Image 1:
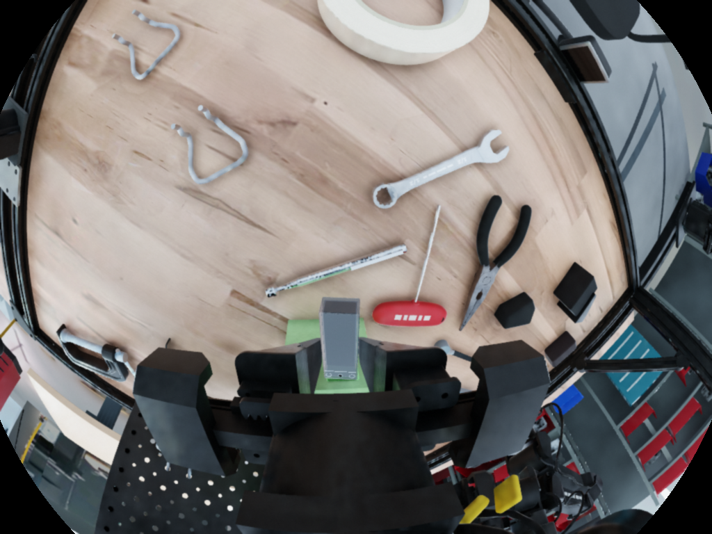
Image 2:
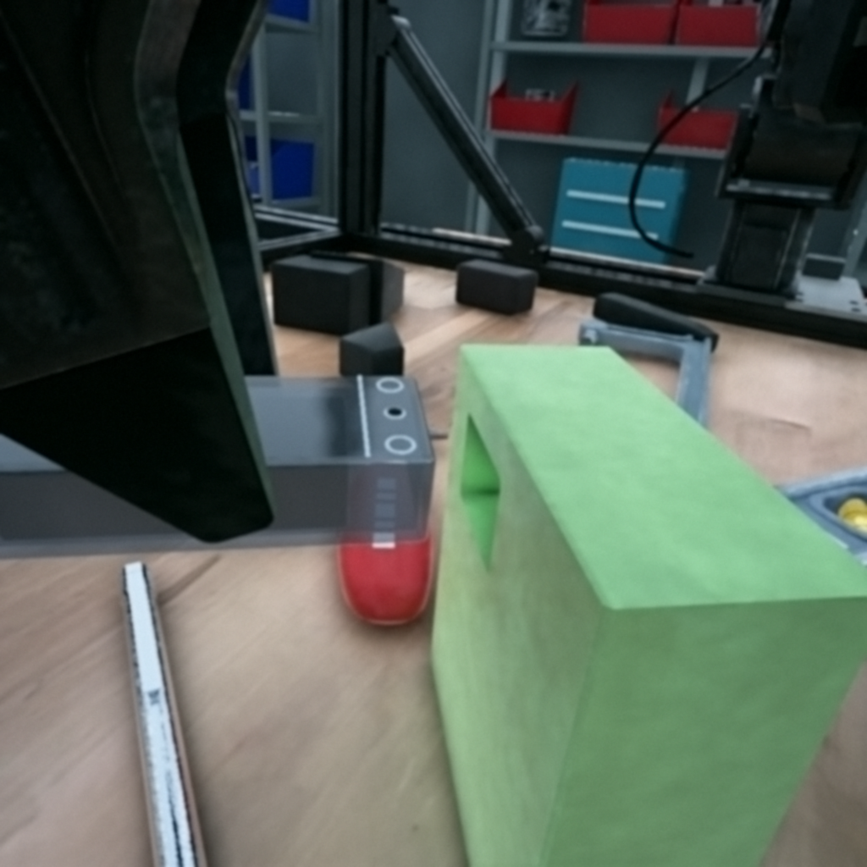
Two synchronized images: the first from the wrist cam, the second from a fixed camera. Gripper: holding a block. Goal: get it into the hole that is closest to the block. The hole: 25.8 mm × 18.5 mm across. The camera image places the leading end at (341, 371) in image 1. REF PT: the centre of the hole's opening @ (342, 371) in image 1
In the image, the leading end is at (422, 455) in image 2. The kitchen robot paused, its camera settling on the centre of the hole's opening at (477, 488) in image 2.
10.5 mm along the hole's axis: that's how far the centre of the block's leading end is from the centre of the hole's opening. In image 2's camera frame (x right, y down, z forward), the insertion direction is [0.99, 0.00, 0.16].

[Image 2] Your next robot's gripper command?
Roll the block 8 degrees counterclockwise, as seen from its tail end. Shift the block 5.7 mm down in the image and 4.8 mm away from the camera. Then push it straight in.
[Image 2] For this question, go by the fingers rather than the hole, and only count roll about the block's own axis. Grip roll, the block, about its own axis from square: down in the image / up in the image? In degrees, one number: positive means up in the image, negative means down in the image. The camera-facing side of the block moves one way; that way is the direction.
-6
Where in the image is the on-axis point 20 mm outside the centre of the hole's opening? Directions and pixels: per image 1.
(342, 355)
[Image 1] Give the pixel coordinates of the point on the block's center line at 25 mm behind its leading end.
(340, 348)
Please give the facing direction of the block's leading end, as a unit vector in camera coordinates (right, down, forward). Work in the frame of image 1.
[-0.02, 0.88, 0.48]
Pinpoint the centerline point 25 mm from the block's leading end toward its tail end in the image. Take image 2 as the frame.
(267, 458)
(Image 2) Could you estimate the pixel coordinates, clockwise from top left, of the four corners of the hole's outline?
(468, 409), (501, 481), (488, 577), (459, 493)
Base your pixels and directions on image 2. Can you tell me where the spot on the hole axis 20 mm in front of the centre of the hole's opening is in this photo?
(363, 490)
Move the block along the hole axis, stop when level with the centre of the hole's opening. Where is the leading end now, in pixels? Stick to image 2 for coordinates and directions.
(483, 454)
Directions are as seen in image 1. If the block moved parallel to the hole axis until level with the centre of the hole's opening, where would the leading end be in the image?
(341, 379)
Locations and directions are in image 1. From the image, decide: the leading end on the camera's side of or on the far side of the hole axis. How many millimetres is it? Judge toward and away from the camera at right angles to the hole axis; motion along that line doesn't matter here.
7.4 mm to the camera's side
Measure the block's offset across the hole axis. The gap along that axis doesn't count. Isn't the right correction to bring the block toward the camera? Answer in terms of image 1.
No
